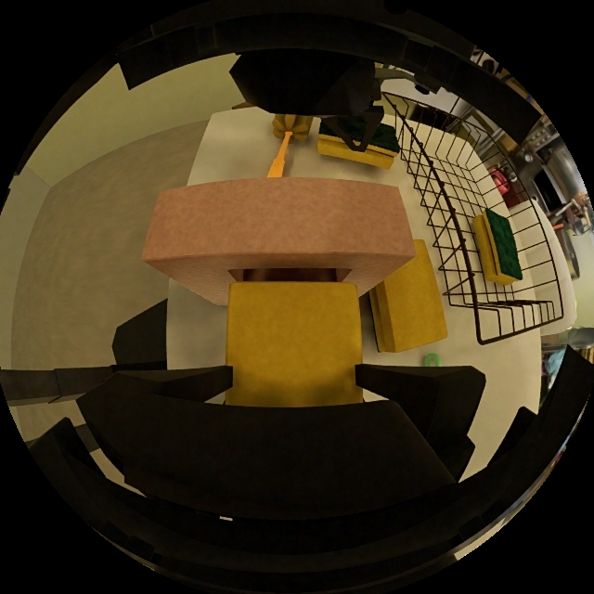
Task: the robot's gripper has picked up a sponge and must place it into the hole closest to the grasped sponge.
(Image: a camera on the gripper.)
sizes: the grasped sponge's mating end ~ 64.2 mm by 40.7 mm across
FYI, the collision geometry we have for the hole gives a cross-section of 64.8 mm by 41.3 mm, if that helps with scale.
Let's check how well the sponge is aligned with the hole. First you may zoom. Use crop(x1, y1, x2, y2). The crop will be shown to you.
crop(140, 160, 420, 440)
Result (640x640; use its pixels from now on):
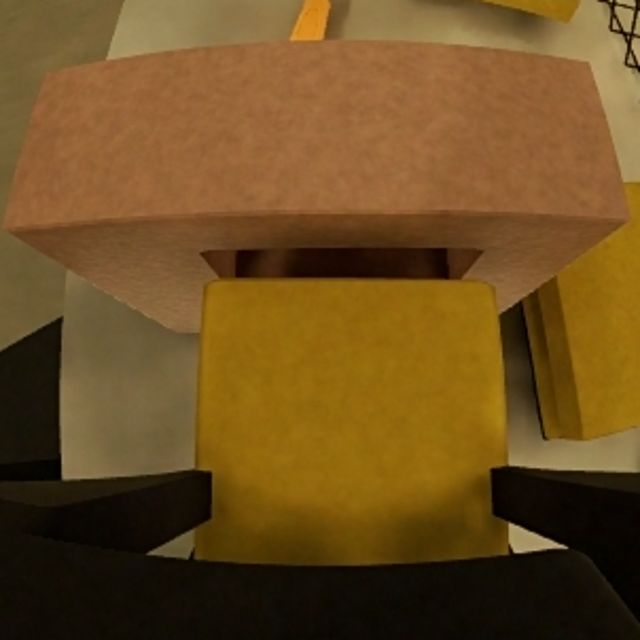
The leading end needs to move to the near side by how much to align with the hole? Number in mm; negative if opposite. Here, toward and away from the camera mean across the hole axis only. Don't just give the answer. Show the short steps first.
Leading end at (348, 302), hole at (341, 275)
Gap along the axis ≈ 7.8 mm
Pushed straight in, it lands at (348, 273)
Its miss has a component of 1.9 px to the near side
Scale that way ≈ 1.14 px/mm
Offset = 1.9 / 1.14 = 1.7 mm
=> -1.7
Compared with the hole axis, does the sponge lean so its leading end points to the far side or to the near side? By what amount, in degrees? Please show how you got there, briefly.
If it were straight, the sponge would be seen about 76° from end-on
It's seen about 72° from end-on
Its rear end leans 76 - 72 = 4° to the near side, so its leading end points to the far side
=> 4° to the far side
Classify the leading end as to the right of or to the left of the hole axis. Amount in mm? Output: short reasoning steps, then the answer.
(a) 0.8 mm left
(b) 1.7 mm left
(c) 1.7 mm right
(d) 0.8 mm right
Leading end at (348, 302), hole at (341, 275)
Gap along the axis ≈ 7.8 mm
Pushed straight in, it lands at (348, 273)
Its miss has a component of 6.8 px right
Scale that way ≈ 3.91 px/mm
Offset = 6.8 / 3.91 = 1.7 mm
=> c
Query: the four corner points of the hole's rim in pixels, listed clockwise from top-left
(196, 250), (486, 248), (448, 294), (234, 296)
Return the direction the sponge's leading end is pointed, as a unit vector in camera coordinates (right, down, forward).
[-0.01, -0.96, 0.29]
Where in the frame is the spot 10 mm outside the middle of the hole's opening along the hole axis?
(342, 313)
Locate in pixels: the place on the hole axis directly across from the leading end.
(342, 304)
